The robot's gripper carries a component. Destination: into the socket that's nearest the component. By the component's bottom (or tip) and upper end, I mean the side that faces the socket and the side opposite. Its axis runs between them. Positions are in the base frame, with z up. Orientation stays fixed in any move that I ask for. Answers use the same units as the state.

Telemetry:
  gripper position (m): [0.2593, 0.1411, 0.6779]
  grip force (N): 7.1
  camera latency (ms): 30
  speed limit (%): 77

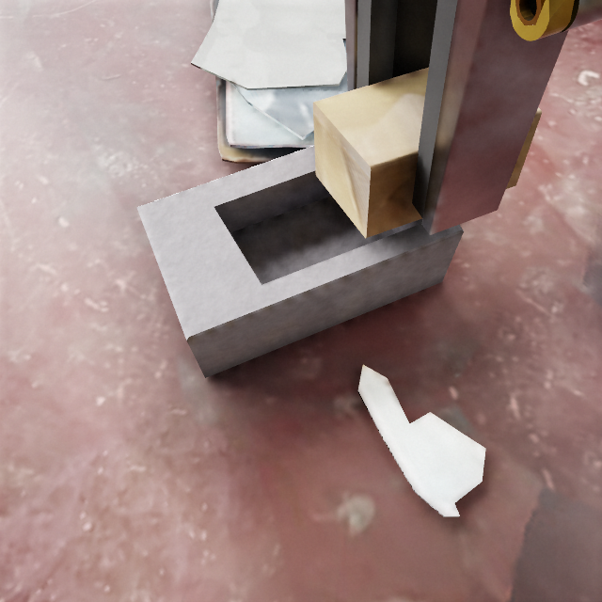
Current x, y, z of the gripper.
[0.2593, 0.1411, 0.6779]
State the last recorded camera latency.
30 ms
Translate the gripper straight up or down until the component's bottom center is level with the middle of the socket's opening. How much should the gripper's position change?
[0.0000, 0.0000, -0.0027]
